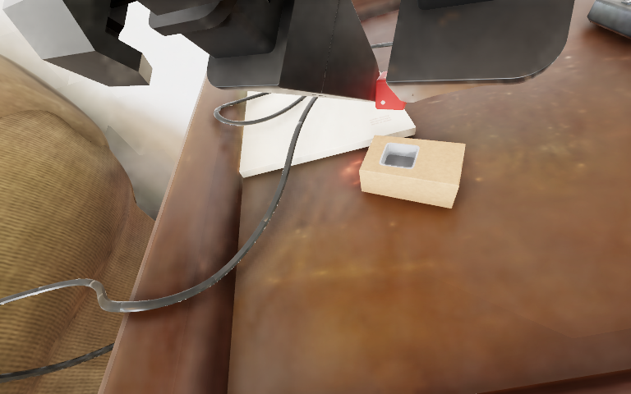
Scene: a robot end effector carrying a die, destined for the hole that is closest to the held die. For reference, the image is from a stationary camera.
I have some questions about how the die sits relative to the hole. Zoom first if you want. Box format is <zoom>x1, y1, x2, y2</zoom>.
<zoom>350, 60, 480, 190</zoom>
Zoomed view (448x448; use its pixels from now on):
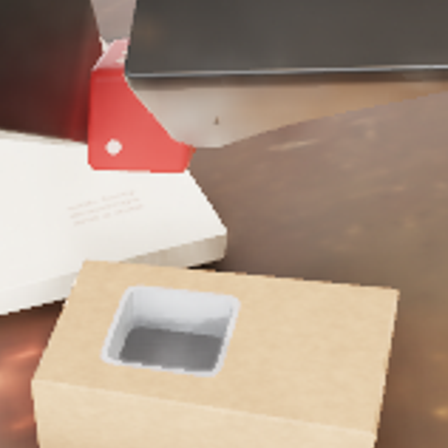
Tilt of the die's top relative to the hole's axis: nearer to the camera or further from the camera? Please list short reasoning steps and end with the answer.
If it were straight, the die would be seen about 56° from end-on
It's seen about 67° from end-on
Its top leans 67 - 56 = 11° further from the camera, so its bottom points nearer to the camera
=> Further
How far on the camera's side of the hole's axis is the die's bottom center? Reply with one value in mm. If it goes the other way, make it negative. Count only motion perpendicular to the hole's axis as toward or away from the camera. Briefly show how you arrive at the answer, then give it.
Bottom at (144, 155), hole at (170, 329)
Gap along the axis ≈ 24.8 mm
Pushed straight in, it lands at (142, 286)
Its miss has a component of 43.1 px further from the camera
Scale that way ≈ 4.24 px/mm
Offset = 43.1 / 4.24 = 10.2 mm
=> -10.2
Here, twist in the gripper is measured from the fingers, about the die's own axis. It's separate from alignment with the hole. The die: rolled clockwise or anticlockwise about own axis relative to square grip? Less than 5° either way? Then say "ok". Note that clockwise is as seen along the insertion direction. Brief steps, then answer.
Across its bottom, its midline runs from (96, 153) to (195, 156)
Square in the fingers, that would run from (96, 152) to (195, 157)
So it's rolled about 2° anticlockwise
=> ok
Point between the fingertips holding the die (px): (139, 118)
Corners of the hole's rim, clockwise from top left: (130, 288), (236, 299), (214, 374), (103, 358)
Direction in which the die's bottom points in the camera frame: [0.14, 0.74, 0.66]
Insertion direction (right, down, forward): [0.22, 0.60, 0.77]
